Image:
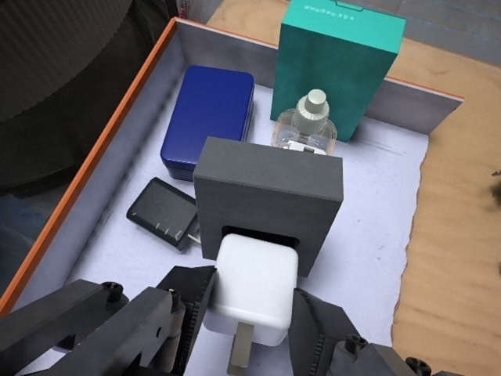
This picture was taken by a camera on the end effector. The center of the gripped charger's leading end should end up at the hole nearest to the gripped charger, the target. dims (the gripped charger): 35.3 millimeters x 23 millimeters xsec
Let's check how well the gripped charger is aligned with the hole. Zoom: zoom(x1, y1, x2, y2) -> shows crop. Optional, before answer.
zoom(140, 146, 370, 376)
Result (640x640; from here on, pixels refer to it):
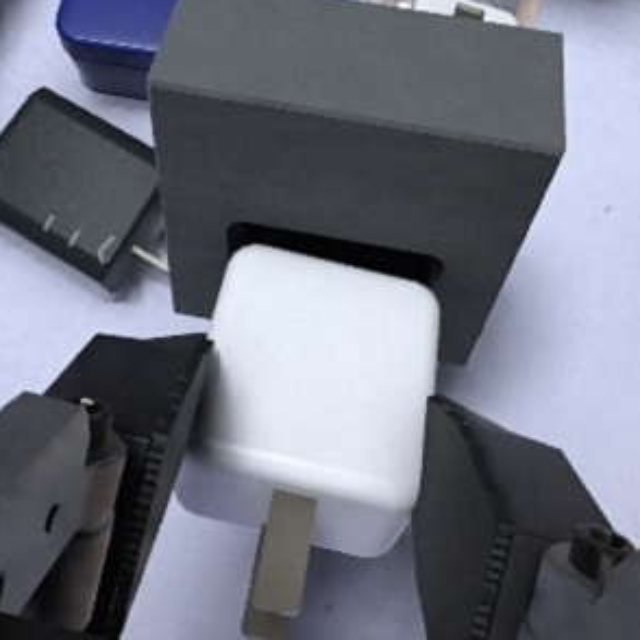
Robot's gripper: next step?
Tilt the gripped charger's rear end 6° farther from the camera, pivoting on its leading end. Turn it 5° counterclockwise, as seen from its rear end. Then push it straight in.
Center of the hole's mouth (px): (330, 275)
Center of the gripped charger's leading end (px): (329, 294)
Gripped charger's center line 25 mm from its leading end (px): (304, 428)
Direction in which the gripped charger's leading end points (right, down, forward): [0.17, -0.67, 0.72]
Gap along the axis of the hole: 3.5 mm
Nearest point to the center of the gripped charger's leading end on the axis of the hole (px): (327, 293)
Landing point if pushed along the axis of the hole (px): (332, 276)
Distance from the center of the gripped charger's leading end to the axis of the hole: 0.3 mm
